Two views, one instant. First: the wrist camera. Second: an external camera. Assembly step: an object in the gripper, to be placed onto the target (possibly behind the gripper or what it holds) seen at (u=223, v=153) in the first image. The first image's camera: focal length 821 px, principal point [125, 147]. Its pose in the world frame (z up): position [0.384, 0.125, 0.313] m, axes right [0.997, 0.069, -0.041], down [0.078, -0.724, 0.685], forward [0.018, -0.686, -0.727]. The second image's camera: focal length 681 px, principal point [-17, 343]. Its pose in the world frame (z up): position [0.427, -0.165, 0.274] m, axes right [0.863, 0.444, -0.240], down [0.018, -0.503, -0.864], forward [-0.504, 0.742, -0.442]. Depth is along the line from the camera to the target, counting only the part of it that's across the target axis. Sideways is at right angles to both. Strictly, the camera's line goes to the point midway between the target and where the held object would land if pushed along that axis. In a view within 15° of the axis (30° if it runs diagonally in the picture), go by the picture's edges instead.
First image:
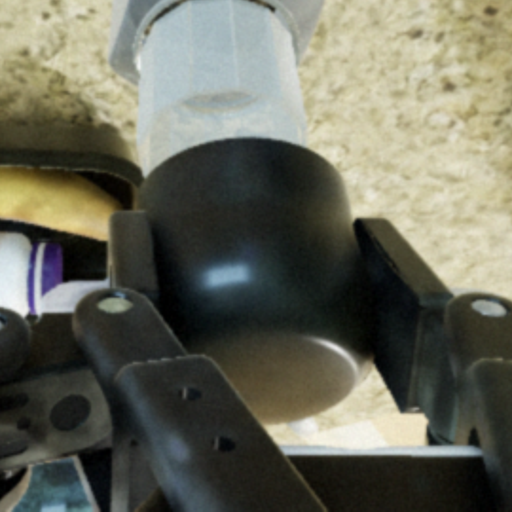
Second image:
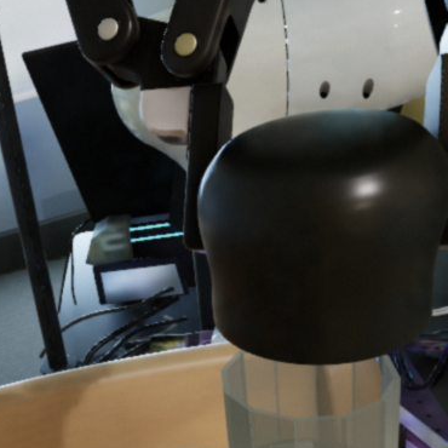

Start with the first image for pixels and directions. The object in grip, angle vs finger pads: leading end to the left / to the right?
right
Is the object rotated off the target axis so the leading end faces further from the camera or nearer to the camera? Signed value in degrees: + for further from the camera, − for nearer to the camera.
-4
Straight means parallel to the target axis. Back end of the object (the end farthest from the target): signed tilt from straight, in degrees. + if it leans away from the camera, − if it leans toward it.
4°
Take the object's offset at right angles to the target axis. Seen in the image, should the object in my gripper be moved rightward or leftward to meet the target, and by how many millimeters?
Leftward, 2.9 mm
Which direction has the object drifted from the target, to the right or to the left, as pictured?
It has drifted to the right.
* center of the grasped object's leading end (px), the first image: [239, 209]
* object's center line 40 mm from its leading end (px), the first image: [255, 379]
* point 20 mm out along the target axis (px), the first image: [227, 217]
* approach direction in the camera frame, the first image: [0.04, -0.69, 0.73]
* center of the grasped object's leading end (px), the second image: [316, 307]
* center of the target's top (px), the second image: [305, 373]
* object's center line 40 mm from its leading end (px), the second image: [314, 143]
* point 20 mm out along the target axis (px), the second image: [302, 302]
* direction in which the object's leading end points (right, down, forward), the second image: [0.25, 0.82, 0.51]
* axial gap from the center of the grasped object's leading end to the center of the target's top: 18.2 mm
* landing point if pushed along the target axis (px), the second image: [317, 372]
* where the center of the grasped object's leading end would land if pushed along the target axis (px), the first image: [235, 152]
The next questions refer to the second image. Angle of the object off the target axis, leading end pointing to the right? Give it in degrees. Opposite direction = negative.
-1
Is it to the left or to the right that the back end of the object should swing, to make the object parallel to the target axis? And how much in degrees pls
left, 1°
